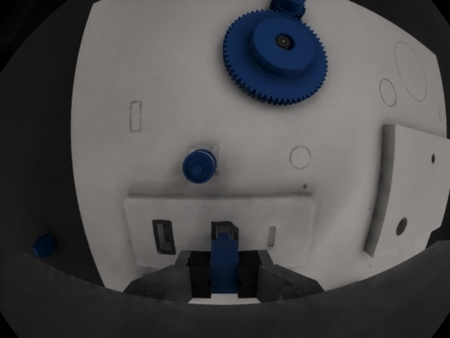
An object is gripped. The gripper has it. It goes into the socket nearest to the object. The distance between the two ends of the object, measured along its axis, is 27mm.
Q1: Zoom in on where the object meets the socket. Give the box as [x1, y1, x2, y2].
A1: [170, 200, 270, 300]
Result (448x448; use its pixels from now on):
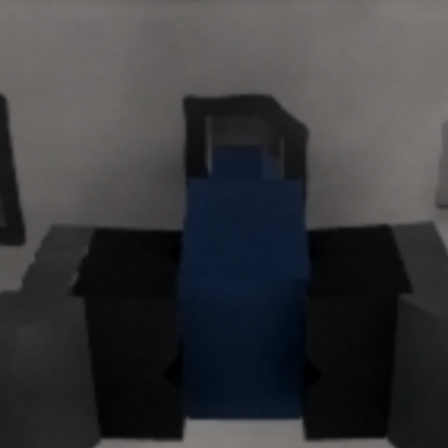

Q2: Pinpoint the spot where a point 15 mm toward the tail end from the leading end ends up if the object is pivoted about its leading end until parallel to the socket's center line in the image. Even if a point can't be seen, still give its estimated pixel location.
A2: (244, 272)

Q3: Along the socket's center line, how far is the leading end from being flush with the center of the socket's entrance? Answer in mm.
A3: 6 mm

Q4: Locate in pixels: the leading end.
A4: (244, 200)

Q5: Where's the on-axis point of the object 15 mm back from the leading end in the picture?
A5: (244, 279)

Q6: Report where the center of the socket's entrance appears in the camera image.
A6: (245, 177)

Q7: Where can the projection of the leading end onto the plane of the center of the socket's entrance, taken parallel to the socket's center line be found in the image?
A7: (244, 178)

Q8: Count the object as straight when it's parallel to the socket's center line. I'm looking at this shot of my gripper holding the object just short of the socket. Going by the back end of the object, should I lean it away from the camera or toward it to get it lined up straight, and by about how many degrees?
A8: Toward the camera, 4°
